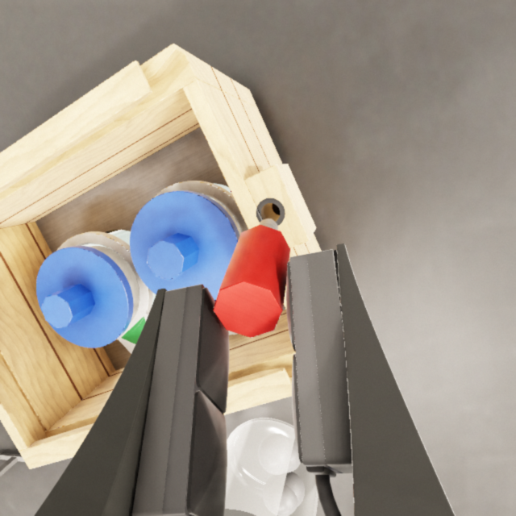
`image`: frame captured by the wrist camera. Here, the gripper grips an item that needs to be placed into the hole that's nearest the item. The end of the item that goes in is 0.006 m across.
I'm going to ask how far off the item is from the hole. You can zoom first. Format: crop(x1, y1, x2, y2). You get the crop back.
crop(220, 180, 320, 280)
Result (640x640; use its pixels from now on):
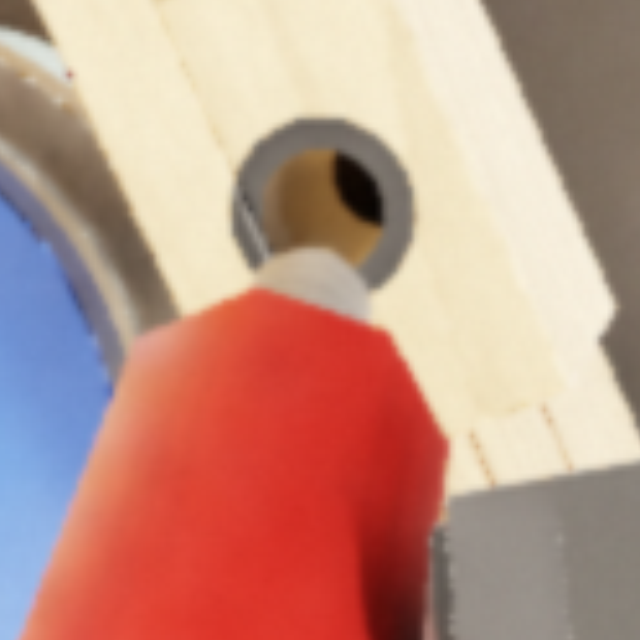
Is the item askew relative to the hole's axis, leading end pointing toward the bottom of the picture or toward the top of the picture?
Up
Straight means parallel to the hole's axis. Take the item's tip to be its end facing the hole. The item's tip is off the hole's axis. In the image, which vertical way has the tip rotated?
Up
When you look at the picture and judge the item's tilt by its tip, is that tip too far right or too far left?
The tip is too far left.
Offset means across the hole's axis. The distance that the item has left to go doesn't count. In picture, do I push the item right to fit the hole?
No
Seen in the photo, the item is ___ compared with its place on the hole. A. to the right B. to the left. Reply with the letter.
A
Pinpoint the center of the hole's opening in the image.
(322, 212)
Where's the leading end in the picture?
(317, 273)
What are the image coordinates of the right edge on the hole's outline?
(384, 214)
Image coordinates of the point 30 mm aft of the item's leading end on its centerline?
(236, 590)
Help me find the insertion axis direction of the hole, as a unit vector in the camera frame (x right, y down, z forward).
[0.24, -0.24, 0.94]
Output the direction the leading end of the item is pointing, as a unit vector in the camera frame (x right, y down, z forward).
[0.13, -0.49, 0.86]
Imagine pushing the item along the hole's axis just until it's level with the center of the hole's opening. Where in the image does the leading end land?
(397, 214)
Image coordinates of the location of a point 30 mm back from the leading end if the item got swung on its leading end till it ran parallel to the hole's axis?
(144, 398)
